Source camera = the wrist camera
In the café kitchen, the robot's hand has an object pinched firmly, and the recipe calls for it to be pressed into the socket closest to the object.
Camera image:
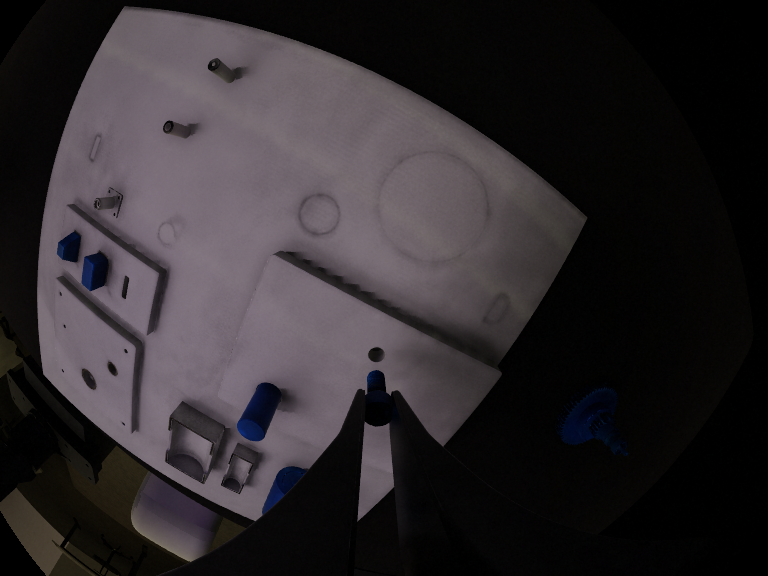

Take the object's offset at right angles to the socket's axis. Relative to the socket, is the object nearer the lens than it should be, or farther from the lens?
Nearer
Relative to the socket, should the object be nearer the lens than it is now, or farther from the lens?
Farther
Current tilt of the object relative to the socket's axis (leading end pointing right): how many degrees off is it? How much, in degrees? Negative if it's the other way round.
-1
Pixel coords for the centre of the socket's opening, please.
(376, 355)
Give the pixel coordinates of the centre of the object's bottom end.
(375, 376)
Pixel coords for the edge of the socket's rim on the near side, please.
(376, 347)
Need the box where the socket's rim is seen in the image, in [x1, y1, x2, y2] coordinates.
[368, 347, 384, 362]
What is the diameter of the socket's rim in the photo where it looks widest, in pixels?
16 px
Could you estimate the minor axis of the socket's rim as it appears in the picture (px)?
14 px
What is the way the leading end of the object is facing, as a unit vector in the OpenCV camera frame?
[-0.05, -0.26, 0.97]
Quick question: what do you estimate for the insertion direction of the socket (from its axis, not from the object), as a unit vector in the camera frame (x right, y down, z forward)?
[-0.03, -0.27, 0.96]
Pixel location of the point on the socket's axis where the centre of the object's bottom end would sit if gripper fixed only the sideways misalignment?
(377, 382)
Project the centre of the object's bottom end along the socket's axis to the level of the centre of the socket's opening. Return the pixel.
(375, 349)
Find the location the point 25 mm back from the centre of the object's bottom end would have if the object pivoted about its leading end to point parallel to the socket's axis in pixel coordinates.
(376, 410)
